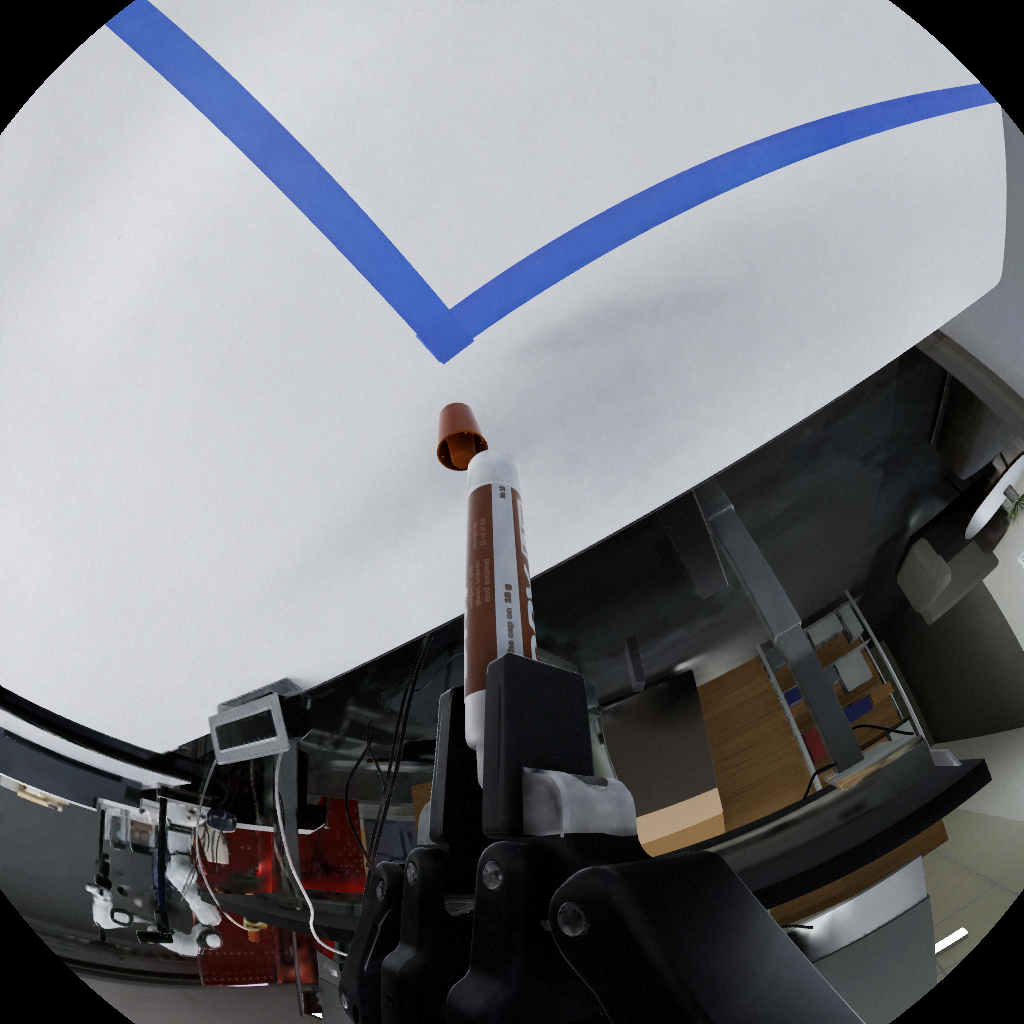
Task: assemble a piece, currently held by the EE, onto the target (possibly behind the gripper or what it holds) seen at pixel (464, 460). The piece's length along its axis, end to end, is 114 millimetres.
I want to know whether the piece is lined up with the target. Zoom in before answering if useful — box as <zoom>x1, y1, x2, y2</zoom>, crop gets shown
<zoom>400, 390, 540, 530</zoom>
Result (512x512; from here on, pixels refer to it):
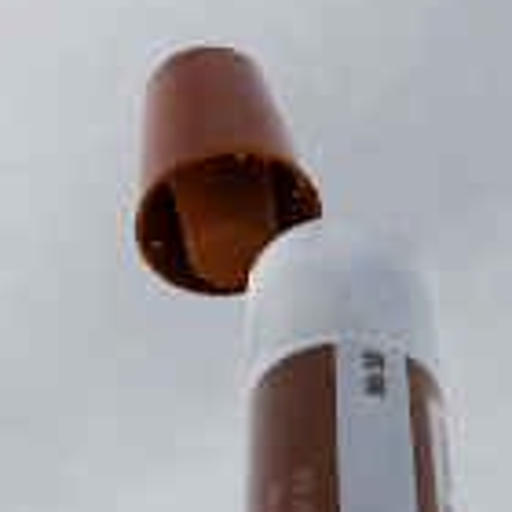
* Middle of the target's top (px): [234, 257]
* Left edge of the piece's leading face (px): [249, 302]
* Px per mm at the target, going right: 10.1
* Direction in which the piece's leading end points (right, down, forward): [-0.05, -0.71, 0.70]
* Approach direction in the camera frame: [-0.20, -0.71, 0.67]
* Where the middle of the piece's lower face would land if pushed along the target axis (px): [326, 229]
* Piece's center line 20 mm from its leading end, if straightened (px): [381, 441]
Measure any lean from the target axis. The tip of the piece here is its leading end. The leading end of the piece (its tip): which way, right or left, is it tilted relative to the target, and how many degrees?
Right, 8°
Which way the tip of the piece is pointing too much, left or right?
It points too much to the right.
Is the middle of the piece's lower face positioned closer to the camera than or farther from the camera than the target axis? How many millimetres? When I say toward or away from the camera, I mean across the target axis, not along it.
Closer, 0.9 mm
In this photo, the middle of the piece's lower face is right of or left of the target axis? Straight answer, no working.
Right
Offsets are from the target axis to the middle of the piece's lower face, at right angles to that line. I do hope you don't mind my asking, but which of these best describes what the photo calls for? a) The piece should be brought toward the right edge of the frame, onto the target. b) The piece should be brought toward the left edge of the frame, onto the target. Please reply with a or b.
b
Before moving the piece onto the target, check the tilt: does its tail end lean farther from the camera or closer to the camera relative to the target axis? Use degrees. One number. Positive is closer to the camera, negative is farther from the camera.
3
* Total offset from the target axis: 9.5 mm
